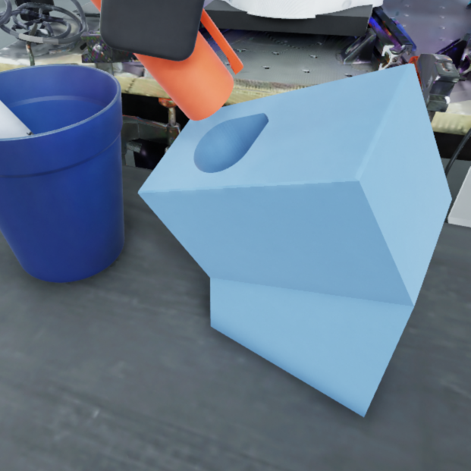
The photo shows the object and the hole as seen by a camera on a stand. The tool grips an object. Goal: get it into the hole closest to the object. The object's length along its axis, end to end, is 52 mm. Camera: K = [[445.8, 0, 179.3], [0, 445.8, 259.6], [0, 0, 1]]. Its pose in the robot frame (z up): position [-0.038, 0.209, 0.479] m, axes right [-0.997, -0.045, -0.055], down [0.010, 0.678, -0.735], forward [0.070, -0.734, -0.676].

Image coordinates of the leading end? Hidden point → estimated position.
(211, 94)

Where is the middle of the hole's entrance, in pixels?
(225, 142)

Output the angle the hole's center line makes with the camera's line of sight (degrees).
63 degrees

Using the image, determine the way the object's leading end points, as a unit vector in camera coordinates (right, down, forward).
[0.64, 0.54, 0.55]

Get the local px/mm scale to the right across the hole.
3.4

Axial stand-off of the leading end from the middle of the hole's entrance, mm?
13.9 mm

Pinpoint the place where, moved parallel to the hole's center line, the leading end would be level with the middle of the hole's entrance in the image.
(235, 132)

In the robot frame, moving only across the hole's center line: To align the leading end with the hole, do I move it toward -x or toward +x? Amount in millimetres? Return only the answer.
+x, 2.9 mm

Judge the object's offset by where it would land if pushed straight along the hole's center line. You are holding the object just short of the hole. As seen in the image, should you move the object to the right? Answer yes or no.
No

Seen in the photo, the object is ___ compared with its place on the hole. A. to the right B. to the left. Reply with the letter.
A

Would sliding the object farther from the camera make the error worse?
Yes

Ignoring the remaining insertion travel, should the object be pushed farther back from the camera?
No.

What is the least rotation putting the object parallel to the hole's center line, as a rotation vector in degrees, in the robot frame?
[2, -7, -1]

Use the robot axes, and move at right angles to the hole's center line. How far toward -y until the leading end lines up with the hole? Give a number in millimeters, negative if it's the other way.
-2.7

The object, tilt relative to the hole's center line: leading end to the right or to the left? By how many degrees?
Right, 7 degrees

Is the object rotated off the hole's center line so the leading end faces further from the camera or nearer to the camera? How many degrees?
Further, 1 degree

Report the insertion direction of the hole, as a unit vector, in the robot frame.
[-0.50, -0.03, -0.87]

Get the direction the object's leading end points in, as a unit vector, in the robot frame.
[-0.59, -0.07, -0.80]
